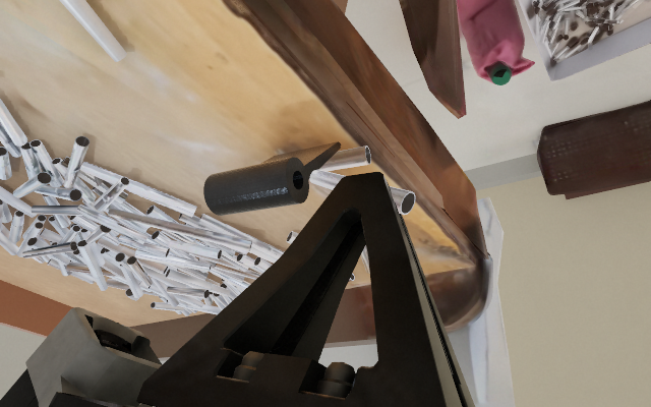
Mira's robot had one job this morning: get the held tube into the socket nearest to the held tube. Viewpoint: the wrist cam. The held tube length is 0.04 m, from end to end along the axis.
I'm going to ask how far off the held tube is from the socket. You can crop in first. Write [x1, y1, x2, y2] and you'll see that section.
[260, 120, 370, 230]
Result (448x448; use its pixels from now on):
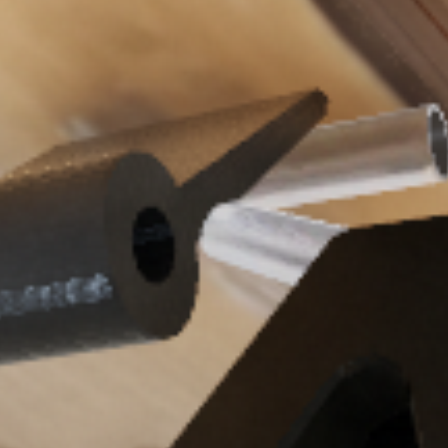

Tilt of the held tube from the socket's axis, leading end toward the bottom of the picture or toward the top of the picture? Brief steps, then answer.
Leading end at [224, 229]
10 mm back along its center line: [305, 253]
If it were straight, that would be at [326, 211]
The difference has a component of 37.0 px toward the bottom of the picture
At about 11.52 px/mm, that's 37.0 / 11.52 = 3.2 mm
Its tail end leans asin(3.2 / 10) = 19° that way, so its leading end points toward the top of the picture
=> Up

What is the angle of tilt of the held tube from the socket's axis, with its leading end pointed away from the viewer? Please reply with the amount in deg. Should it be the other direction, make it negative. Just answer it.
21

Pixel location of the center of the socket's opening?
[154, 244]

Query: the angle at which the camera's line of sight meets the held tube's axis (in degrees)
46°

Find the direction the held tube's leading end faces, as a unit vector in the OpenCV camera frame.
[-0.71, -0.25, 0.65]

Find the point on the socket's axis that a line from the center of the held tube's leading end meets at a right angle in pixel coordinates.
[227, 231]

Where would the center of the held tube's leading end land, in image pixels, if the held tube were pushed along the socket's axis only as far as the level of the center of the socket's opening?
[151, 243]
